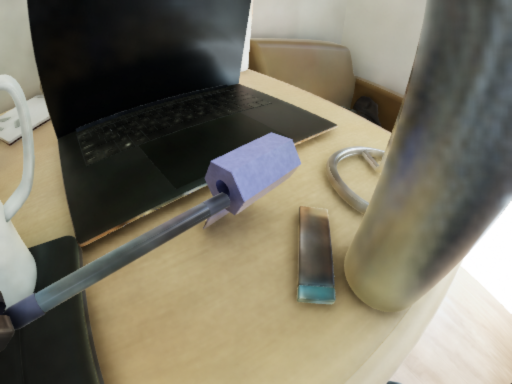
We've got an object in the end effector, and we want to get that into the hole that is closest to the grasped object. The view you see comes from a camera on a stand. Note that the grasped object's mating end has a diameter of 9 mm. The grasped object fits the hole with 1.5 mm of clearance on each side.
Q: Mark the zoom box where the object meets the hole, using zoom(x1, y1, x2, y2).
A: zoom(170, 140, 270, 240)
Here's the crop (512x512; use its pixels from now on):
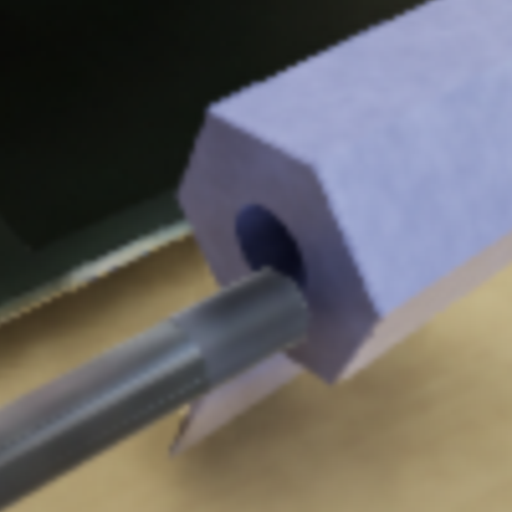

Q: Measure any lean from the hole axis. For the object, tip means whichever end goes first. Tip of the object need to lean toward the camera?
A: Yes

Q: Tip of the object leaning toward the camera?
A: No

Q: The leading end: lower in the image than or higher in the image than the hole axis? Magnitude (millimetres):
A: 6 mm lower

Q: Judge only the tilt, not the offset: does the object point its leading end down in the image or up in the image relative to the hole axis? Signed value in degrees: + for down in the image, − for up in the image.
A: 2.9

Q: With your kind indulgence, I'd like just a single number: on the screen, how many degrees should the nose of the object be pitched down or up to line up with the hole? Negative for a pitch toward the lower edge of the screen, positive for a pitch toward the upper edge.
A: +2.9°
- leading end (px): (286, 302)
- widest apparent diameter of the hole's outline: 106 px
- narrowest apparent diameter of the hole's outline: 53 px
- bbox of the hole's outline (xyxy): [235, 203, 306, 299]
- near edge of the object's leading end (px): (306, 290)
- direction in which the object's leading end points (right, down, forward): [0.65, -0.38, 0.66]
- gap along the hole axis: 2 mm
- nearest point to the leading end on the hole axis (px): (253, 261)
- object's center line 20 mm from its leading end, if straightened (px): (144, 391)
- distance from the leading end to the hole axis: 6 mm
